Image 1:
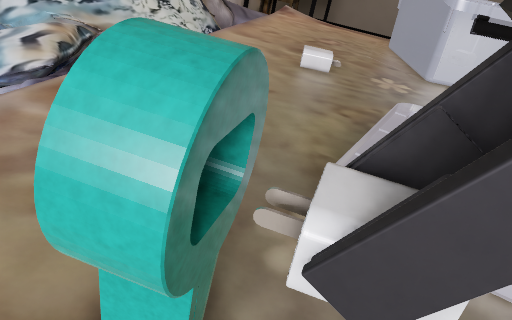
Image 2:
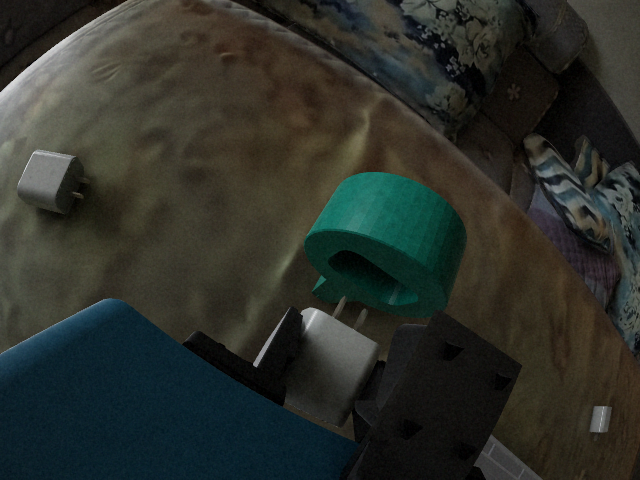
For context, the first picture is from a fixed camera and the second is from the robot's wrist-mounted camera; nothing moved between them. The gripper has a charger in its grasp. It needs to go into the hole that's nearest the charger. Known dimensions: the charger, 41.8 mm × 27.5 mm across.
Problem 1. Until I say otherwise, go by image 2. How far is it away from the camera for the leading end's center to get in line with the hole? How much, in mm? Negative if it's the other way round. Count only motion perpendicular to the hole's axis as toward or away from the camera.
-5.0
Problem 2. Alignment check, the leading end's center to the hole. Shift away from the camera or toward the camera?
Toward
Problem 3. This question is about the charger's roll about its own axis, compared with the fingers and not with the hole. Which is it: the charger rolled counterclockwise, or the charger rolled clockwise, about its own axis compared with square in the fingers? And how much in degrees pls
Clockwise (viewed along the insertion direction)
Clockwise, 1°
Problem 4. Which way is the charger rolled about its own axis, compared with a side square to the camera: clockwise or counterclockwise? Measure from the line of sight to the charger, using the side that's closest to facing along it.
Clockwise
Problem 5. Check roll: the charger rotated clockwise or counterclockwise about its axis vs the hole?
Counterclockwise
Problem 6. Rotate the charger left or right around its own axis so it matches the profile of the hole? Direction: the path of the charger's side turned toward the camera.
Right
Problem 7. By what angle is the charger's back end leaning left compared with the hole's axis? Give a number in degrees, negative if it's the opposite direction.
0
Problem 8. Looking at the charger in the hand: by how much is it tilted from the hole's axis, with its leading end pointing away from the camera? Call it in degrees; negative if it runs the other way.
0
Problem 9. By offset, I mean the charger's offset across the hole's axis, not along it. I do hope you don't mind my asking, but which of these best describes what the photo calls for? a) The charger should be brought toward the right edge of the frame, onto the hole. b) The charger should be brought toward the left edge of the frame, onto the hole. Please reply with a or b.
a
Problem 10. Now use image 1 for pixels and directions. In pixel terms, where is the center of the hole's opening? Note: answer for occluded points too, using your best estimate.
[226, 174]
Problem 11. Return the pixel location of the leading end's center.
[260, 202]
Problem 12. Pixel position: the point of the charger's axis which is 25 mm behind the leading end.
[337, 229]
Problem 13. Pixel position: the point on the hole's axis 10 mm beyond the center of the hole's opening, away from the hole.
[255, 184]
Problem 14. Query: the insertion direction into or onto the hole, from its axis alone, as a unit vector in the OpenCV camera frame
[-0.93, -0.31, 0.19]
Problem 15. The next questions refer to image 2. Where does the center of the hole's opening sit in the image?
[371, 280]
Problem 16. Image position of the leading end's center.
[355, 302]
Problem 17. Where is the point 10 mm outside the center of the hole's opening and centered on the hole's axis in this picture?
[363, 297]
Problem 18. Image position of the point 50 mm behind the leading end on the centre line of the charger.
[308, 391]
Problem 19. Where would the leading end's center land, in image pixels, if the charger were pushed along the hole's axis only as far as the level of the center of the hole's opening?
[366, 282]
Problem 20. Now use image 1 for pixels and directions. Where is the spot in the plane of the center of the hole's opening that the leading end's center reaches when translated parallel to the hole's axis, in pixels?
[223, 189]
